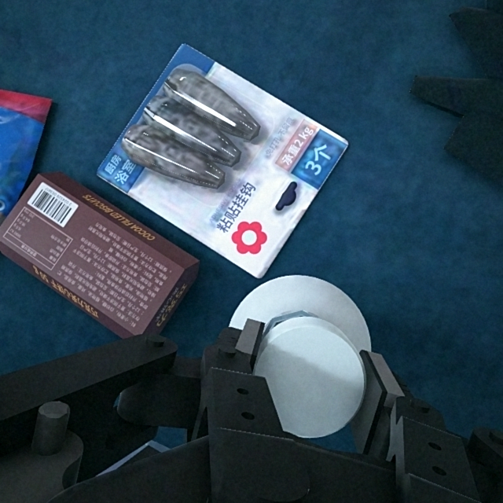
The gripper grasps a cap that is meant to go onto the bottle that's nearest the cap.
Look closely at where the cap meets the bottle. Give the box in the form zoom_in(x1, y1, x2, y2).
zoom_in(210, 280, 400, 470)
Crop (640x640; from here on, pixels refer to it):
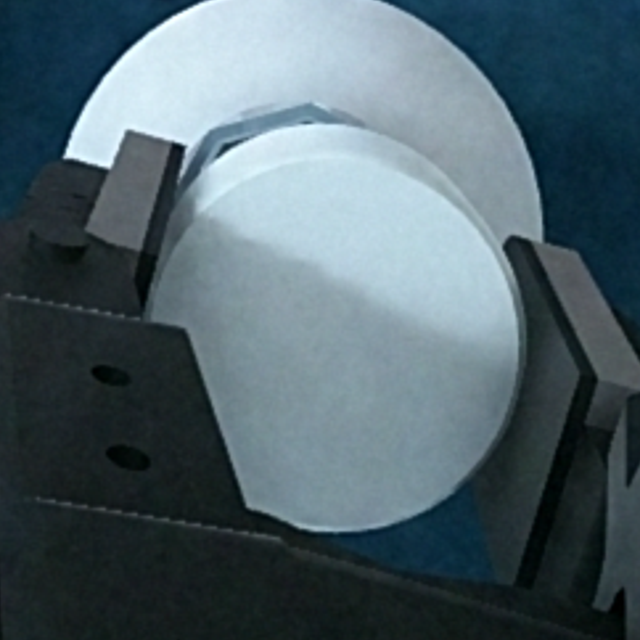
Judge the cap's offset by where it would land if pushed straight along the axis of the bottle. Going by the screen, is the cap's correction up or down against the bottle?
The correction is up on the screen.
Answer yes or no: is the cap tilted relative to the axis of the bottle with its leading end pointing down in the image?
No
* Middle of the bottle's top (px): [295, 242]
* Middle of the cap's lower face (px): [323, 296]
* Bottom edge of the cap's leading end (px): [325, 471]
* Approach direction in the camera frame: [0.10, 0.18, 0.98]
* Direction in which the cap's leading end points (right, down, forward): [0.07, 0.03, 1.00]
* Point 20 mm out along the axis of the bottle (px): [296, 250]
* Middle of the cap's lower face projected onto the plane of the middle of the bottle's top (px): [322, 293]
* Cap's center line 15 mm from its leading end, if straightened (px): [326, 308]
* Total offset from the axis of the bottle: 6 mm
